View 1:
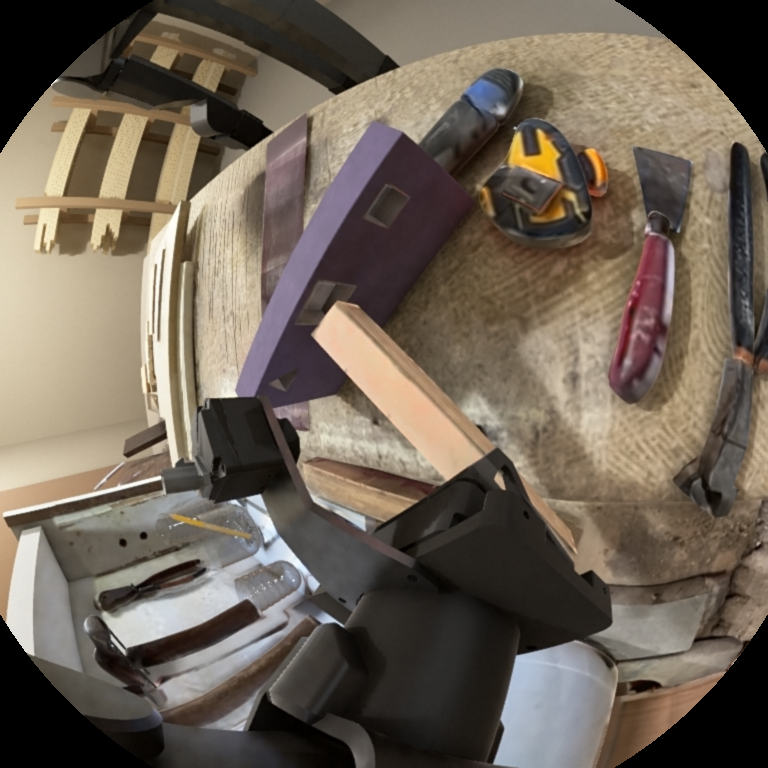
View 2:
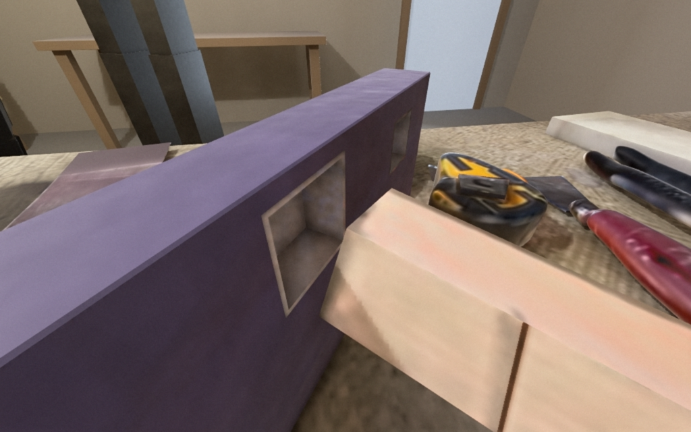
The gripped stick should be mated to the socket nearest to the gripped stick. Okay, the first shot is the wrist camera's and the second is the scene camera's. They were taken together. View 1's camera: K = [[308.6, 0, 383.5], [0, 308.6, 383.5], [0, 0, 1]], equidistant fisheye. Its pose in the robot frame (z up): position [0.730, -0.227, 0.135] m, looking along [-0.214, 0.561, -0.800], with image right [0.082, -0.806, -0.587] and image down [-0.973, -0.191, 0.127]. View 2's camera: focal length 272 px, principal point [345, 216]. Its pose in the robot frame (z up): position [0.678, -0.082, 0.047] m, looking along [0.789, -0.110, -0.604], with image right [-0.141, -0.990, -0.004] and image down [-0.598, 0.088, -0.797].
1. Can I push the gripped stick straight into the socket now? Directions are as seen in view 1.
Not yet. Tilt the gripped stick's tail end 3.5° left and 10.1° closer to the camera, pivoting on its leading end. Turn it 11.3° counterclockwise, as seen from its tail end. Then slide it straight in.
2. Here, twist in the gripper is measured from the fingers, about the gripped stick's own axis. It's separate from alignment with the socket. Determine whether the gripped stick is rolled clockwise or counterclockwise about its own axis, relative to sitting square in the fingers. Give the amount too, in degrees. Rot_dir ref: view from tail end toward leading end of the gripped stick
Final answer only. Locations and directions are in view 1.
clockwise, 11.3°
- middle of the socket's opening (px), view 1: [326, 304]
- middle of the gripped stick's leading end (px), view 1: [334, 319]
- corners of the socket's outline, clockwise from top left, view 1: [318, 281], [354, 287], [332, 323], [296, 323]
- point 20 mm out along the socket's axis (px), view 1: [343, 324]
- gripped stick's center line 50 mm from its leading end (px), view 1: [390, 377]
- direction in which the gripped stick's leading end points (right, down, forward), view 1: [-0.68, -0.72, 0.16]
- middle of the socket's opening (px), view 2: [316, 232]
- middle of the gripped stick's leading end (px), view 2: [357, 248]
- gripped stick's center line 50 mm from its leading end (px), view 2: [575, 368]
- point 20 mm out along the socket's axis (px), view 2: [384, 256]
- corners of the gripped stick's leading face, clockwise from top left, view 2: [346, 228], [391, 188], [363, 260], [318, 316]
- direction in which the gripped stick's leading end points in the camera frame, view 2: [-0.85, -0.44, 0.28]
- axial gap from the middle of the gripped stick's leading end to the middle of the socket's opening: 13.2 mm
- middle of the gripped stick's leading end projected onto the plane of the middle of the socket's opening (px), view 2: [312, 232]
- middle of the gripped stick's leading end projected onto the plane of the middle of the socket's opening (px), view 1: [323, 306]
